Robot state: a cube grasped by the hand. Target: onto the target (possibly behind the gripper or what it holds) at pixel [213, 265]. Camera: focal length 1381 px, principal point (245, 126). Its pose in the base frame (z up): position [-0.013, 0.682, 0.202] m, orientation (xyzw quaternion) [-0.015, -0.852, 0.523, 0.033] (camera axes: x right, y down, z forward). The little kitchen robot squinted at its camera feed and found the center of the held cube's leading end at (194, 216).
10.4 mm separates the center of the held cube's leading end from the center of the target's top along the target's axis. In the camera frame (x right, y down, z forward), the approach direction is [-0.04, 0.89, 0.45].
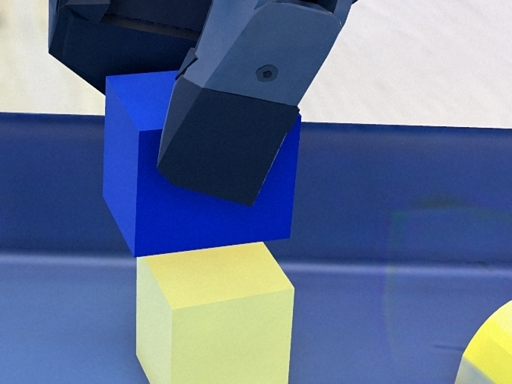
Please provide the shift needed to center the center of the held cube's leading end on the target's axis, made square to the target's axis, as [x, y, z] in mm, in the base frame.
[-4.4, 3.8, 0.0]
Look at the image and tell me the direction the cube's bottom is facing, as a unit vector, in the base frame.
[0.03, 0.01, -1.00]
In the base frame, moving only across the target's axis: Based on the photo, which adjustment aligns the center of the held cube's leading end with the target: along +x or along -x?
-x
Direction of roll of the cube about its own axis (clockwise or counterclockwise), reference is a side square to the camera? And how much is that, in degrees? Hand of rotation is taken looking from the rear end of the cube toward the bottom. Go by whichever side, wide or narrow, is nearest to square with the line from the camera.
counterclockwise, 19°
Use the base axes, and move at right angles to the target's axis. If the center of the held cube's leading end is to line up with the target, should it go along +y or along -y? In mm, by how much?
+y, 4 mm
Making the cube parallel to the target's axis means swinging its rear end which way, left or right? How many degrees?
left, 2°
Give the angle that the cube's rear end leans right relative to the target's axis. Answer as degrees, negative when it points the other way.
2
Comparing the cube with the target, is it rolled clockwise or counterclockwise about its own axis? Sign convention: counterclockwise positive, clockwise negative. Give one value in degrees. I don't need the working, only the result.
-1
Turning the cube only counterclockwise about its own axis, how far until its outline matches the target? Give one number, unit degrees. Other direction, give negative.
1
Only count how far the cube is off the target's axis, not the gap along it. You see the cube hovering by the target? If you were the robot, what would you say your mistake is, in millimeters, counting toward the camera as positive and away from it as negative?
-4 mm
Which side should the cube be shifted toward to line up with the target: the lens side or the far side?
the lens side
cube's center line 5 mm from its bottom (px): (195, 197)
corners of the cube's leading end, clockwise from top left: (102, 195), (248, 180), (289, 238), (134, 257)
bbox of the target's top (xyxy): [135, 225, 295, 309]
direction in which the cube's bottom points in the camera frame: [-0.07, 0.89, 0.44]
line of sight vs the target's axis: 57°
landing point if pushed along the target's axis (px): (193, 256)
